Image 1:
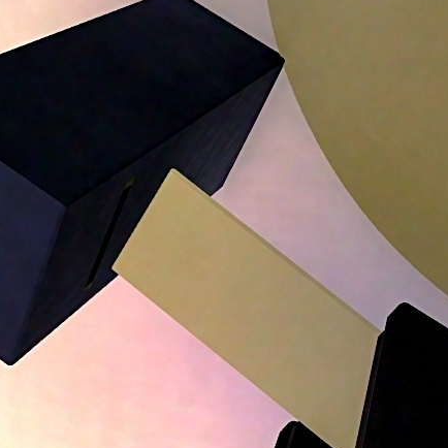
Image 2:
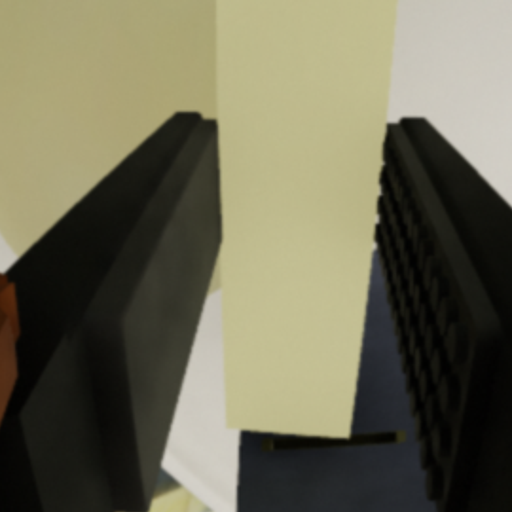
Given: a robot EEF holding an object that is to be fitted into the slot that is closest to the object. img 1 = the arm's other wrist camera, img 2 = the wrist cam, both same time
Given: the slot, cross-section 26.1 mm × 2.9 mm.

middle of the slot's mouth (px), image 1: (107, 238)
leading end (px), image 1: (140, 220)
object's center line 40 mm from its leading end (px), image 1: (313, 358)
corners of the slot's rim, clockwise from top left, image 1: (123, 189), (131, 183), (92, 281), (84, 287)
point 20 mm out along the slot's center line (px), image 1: (190, 296)
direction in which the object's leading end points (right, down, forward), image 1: [-0.77, -0.63, 0.11]
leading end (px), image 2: (287, 432)
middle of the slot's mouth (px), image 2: (334, 441)
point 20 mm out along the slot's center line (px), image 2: (332, 372)
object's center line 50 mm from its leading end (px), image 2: (297, 218)
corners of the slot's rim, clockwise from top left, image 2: (271, 439), (396, 431), (397, 442), (271, 449)
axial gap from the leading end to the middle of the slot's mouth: 5 mm
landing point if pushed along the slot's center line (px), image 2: (289, 448)
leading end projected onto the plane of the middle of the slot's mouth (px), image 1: (117, 204)
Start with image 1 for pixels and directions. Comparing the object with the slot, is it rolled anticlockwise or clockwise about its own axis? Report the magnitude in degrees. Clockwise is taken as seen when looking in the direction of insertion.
clockwise, 6°
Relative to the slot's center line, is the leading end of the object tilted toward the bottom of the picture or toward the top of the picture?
up
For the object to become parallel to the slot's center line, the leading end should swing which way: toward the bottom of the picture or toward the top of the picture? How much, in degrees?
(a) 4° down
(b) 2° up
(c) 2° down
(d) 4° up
a
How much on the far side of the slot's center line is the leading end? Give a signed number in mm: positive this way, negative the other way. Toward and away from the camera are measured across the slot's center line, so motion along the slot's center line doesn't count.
-7
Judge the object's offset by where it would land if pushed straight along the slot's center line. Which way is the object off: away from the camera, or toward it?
toward
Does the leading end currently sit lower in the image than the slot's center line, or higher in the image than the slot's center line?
higher
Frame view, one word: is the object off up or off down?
up
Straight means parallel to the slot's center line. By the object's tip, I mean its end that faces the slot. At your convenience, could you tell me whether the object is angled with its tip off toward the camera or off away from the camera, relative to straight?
Toward
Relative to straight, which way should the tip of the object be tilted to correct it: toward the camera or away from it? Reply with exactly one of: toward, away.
away
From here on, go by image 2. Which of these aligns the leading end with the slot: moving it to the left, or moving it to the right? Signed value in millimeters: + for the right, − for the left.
+9
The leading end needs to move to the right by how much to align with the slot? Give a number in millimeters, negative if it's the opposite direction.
+9
